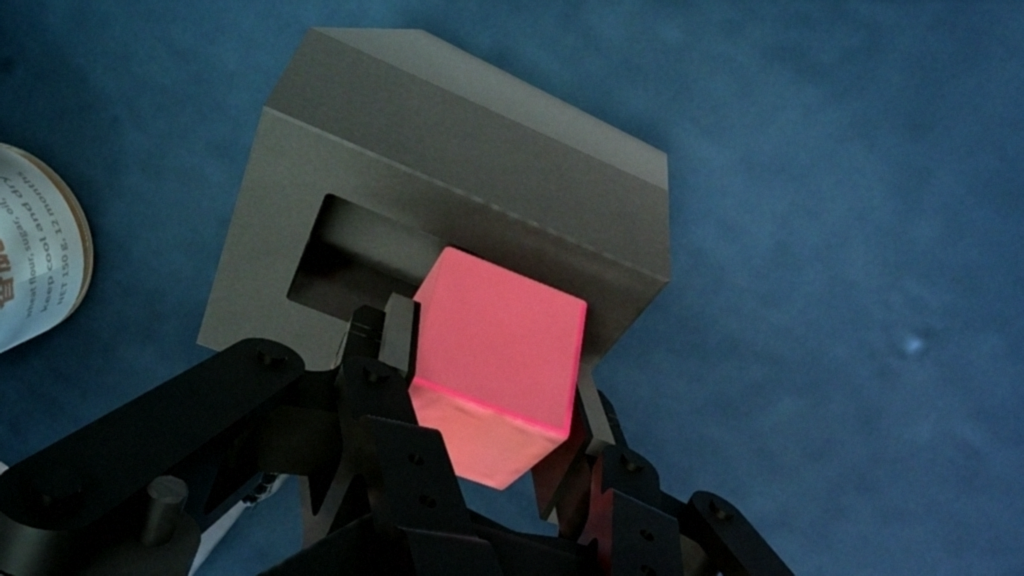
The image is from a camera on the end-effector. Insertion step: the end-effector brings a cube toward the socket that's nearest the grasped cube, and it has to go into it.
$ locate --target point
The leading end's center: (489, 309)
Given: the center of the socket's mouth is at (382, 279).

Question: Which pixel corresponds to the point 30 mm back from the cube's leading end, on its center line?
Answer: (465, 418)
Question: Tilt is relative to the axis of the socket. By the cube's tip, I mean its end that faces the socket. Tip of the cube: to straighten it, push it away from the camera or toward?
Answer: Away
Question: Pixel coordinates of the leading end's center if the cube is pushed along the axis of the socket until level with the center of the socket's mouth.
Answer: (491, 299)
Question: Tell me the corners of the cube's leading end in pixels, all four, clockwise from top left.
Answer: (446, 242), (589, 300), (525, 365), (399, 318)
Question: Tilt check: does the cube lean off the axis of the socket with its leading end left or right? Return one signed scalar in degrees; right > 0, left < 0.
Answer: 0.9
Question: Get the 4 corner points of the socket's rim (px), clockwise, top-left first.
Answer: (326, 191), (488, 258), (429, 353), (284, 298)
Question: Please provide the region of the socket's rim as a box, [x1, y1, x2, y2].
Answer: [284, 191, 488, 353]
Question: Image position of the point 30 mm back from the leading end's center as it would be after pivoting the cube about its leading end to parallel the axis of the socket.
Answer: (471, 408)
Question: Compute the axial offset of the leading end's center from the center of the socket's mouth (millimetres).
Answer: 3.6 mm
